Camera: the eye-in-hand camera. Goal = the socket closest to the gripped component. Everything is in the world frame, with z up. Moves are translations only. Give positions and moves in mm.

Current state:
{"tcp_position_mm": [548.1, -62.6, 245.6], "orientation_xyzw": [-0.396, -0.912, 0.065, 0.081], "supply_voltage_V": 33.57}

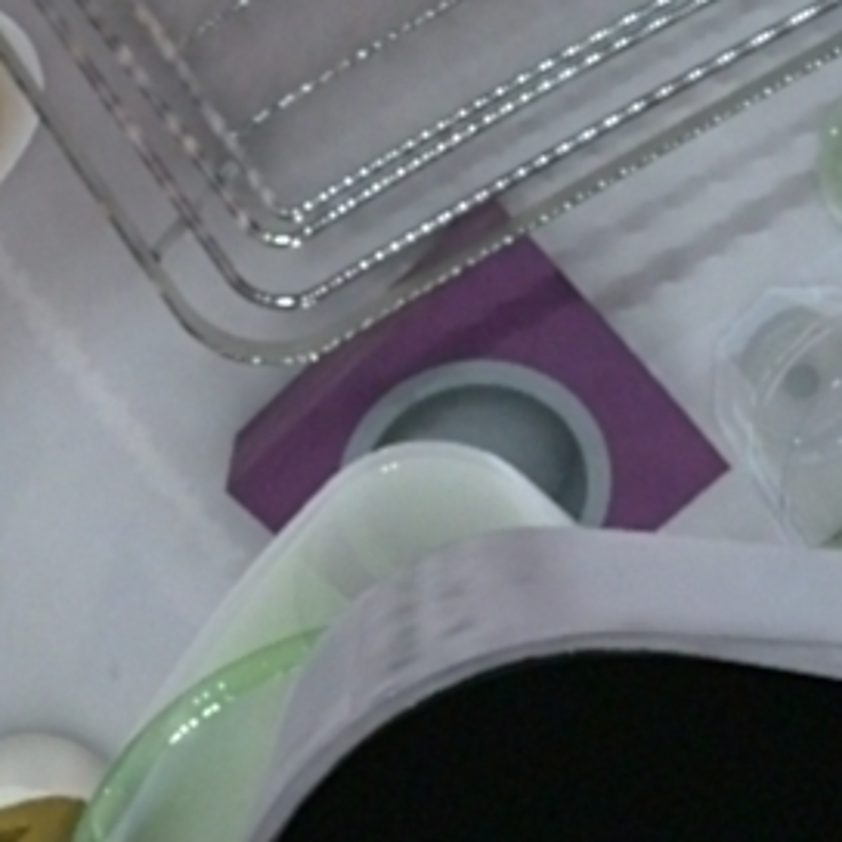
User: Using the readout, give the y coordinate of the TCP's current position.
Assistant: -62.6

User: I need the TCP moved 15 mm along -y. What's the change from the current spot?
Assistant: [0.0, -15.0, 0.0]
